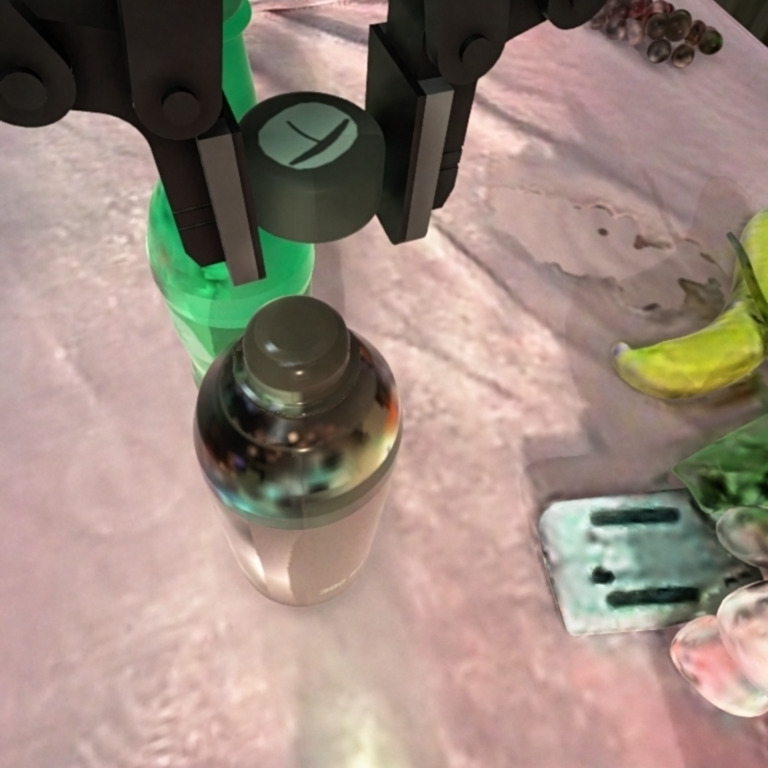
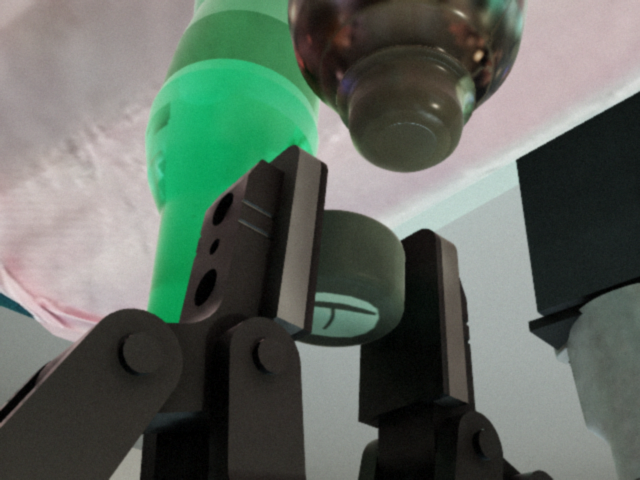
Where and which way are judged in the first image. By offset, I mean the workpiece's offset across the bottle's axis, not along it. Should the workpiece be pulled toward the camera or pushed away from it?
pulled
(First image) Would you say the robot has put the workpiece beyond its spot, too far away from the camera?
Yes
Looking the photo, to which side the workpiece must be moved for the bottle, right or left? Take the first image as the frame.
Left
